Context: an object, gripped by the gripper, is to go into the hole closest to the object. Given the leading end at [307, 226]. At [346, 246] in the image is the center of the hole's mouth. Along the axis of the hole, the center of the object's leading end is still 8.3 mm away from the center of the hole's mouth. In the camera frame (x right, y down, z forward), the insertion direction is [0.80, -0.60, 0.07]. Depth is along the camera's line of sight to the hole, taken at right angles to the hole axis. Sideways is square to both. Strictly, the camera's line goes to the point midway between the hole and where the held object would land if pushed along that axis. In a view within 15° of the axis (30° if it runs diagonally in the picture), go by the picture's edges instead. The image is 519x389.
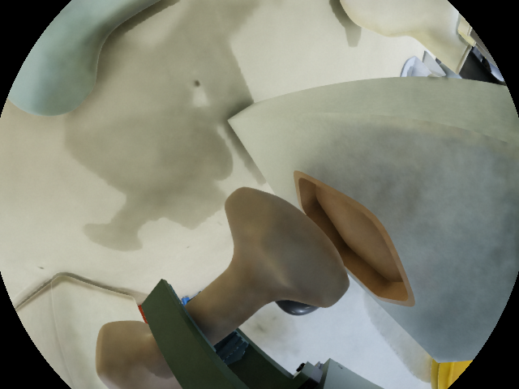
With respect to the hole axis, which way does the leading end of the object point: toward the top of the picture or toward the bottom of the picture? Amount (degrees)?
8° up
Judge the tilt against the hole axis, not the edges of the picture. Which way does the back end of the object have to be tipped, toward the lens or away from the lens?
Away from the lens
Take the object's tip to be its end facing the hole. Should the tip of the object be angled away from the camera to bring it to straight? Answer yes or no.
no
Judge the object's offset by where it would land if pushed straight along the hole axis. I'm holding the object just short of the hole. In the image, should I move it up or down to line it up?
down
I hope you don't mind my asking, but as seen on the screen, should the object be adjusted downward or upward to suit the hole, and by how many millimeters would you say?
Downward, 21 mm
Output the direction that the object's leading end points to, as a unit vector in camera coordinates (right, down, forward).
[0.71, -0.69, 0.15]
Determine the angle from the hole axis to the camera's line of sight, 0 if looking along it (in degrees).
75
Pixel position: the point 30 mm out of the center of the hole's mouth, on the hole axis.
[298, 285]
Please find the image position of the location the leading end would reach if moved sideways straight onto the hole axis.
[333, 257]
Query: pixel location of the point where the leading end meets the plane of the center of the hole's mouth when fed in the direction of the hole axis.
[319, 216]
